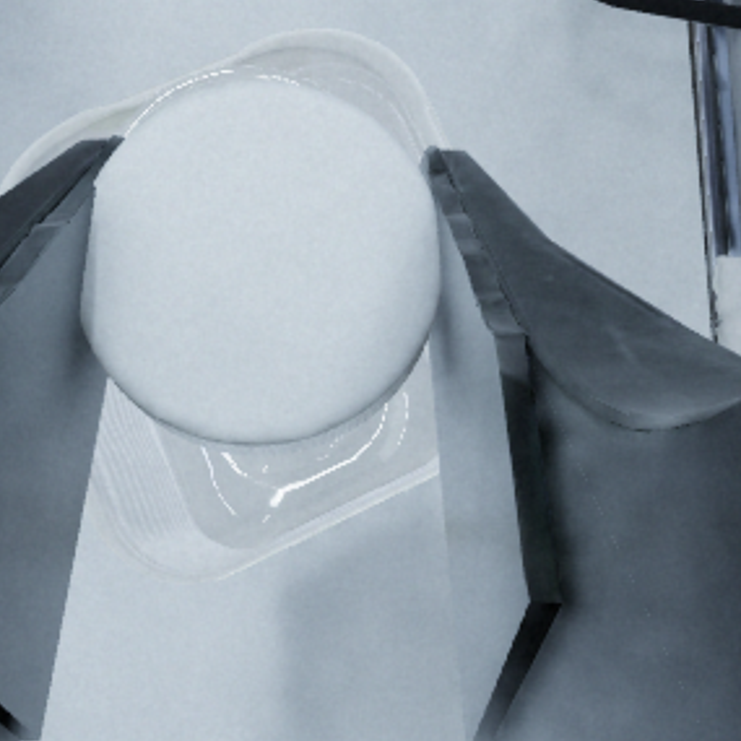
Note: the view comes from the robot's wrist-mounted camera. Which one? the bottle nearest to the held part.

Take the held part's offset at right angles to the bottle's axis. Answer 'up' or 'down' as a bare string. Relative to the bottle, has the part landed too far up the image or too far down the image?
down
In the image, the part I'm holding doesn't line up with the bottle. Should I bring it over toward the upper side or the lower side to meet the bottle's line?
upper
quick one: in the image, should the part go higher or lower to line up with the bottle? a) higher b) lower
a
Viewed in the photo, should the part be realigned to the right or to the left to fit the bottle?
Left
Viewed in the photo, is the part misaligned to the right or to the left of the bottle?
Right
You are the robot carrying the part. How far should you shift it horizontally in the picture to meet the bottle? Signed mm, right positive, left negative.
-3 mm
